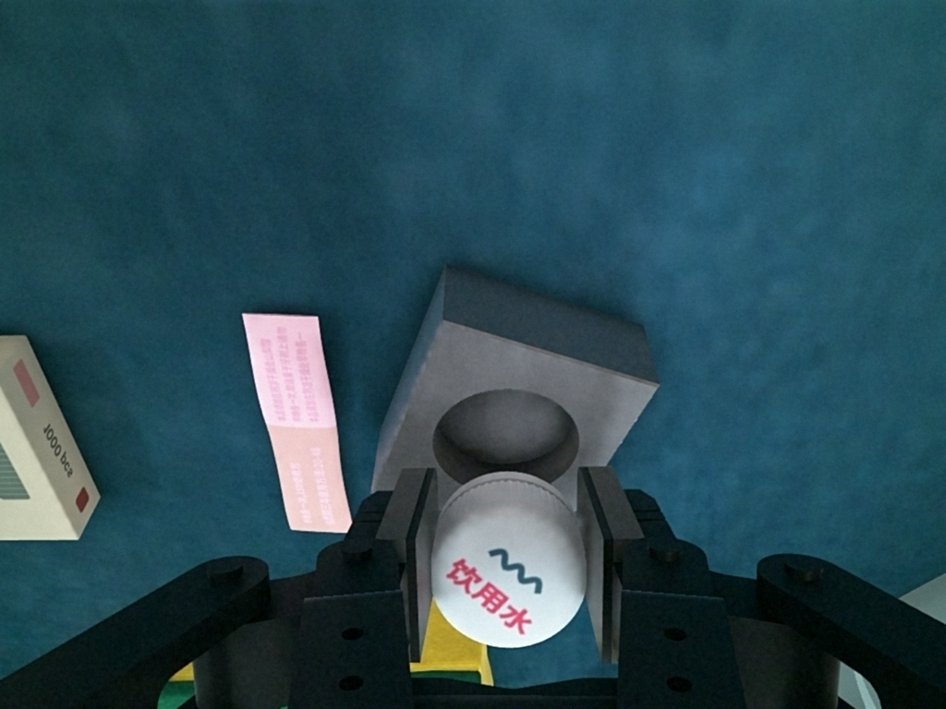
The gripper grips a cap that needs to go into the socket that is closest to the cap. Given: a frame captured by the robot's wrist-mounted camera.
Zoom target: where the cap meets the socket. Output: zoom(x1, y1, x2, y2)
zoom(320, 310, 670, 660)
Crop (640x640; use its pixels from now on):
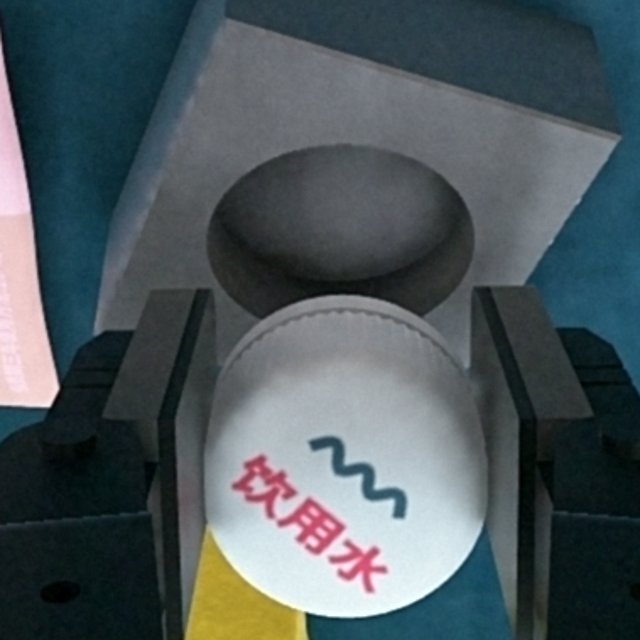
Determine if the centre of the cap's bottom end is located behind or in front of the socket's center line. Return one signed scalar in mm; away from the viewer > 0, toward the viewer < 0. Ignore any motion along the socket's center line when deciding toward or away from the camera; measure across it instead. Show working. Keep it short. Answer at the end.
Leading end at (343, 421), socket at (340, 246)
Gap along the axis ≈ 18.0 mm
Pushed straight in, it lands at (339, 305)
Its miss has a component of 59.3 px away from the viewer
Scale that way ≈ 5.76 px/mm
Offset = 59.3 / 5.76 = 10.3 mm
Final answer: 10.3
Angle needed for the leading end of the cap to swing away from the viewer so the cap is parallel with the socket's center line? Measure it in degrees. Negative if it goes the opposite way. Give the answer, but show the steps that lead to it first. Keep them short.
If it were straight, the cap would be seen about 51° from end-on
It's seen about 26° from end-on
Its rear end leans 51 - 26 = 25° toward the viewer, so its leading end points away from the viewer
Final answer: -25
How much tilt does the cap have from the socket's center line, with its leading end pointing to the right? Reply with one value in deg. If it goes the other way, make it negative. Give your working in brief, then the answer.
Leading end at (343, 421)
10 mm back along its center line: (344, 462)
If it were straight, that would be at (346, 494)
The difference has a component of 0.7 px to the left
At about 9.22 px/mm, that's 0.7 / 9.22 = 0.1 mm
Its rear end leans asin(0.1 / 10) = 1° that way, so its leading end points to the right
Final answer: 1
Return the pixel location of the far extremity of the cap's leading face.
(347, 542)
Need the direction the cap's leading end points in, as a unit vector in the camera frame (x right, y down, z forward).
[0.04, -0.21, 0.98]
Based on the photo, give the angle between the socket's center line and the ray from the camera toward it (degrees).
44°
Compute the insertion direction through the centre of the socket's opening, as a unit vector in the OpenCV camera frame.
[0.01, -0.61, 0.79]
